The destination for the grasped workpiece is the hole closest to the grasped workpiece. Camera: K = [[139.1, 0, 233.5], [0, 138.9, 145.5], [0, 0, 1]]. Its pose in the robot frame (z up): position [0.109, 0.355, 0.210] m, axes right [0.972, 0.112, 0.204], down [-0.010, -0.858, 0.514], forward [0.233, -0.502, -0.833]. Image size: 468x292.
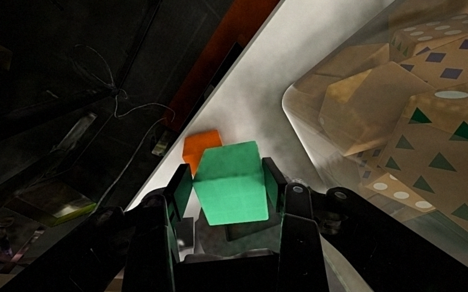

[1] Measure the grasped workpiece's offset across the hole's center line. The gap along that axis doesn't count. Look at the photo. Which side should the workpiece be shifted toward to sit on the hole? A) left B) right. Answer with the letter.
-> B
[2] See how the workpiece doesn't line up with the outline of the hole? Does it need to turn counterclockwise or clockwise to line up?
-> counterclockwise
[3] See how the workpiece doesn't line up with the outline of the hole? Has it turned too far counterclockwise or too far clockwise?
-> clockwise
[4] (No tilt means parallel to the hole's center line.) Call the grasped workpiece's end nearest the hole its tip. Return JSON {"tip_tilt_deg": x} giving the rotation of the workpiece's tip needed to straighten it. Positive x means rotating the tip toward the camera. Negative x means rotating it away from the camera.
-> {"tip_tilt_deg": -4}
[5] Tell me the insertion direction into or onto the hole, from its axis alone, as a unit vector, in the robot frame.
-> [0.38, -0.92, 0.00]
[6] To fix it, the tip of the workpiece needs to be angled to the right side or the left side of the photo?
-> It needs to be angled to the right side.
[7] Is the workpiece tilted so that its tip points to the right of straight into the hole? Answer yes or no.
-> no
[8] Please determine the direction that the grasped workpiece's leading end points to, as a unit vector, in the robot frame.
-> [0.31, -0.95, 0.08]
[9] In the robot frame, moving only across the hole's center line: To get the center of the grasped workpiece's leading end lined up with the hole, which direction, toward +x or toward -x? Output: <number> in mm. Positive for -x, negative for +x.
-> -7.3
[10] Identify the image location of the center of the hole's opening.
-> (248, 207)
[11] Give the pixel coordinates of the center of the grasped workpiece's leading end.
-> (238, 200)
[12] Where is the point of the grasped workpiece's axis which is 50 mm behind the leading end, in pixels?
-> (228, 166)
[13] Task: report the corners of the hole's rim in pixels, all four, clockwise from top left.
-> (220, 195), (264, 180), (285, 222), (226, 242)
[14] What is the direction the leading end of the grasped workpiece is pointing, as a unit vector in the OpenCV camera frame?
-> [0.21, 0.85, 0.48]
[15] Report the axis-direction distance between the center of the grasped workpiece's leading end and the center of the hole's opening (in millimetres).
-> 17.7 mm
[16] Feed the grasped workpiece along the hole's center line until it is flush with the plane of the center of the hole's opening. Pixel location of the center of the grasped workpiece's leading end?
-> (241, 208)
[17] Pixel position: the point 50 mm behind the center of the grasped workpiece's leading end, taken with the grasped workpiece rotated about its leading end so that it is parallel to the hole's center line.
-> (224, 170)
